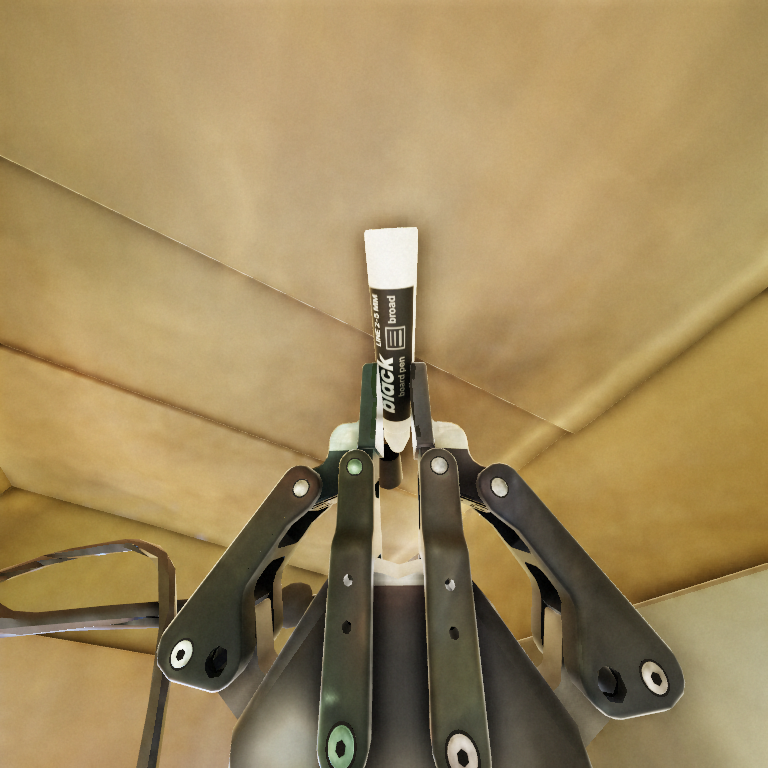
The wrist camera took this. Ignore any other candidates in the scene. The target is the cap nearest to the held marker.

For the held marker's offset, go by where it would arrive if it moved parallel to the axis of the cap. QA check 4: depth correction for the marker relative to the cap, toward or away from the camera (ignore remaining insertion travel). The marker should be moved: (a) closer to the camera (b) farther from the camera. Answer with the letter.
b
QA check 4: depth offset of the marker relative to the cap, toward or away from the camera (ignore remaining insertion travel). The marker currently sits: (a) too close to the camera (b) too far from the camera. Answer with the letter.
a
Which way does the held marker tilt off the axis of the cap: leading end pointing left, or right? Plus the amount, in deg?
1° right
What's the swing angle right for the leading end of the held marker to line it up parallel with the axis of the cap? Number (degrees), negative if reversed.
-1
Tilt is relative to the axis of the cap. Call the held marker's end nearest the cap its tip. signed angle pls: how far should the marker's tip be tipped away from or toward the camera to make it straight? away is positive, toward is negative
-4°
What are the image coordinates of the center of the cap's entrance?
(387, 452)
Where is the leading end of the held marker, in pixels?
(397, 447)
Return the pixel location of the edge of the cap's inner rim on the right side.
(399, 452)
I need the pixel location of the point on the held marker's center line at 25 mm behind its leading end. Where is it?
(396, 415)
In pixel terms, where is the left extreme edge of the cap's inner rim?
(376, 452)
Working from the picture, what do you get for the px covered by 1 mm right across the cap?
1.6
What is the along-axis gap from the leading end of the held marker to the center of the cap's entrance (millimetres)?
8
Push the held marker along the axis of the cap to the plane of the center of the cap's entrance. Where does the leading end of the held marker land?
(397, 456)
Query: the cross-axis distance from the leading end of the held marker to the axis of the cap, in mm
7
